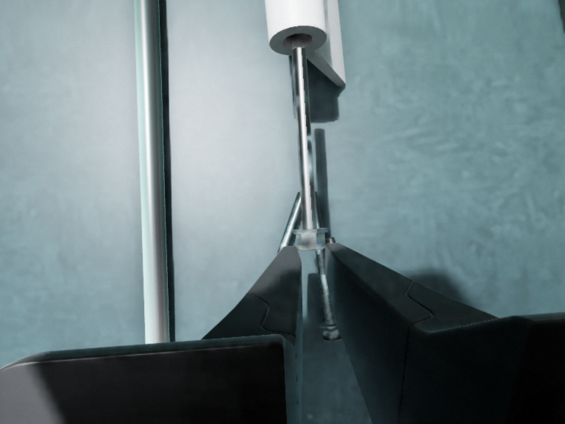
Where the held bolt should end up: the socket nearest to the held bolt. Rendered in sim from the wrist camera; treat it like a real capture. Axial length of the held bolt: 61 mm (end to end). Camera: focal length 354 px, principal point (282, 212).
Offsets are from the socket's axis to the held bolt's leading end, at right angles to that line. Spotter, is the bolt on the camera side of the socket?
Yes
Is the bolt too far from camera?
No
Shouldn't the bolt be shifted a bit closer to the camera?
No
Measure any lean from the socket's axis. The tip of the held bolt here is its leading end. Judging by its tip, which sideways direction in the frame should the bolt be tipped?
Left
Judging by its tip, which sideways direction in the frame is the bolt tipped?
Right
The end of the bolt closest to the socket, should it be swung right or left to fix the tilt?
It should be swung left.
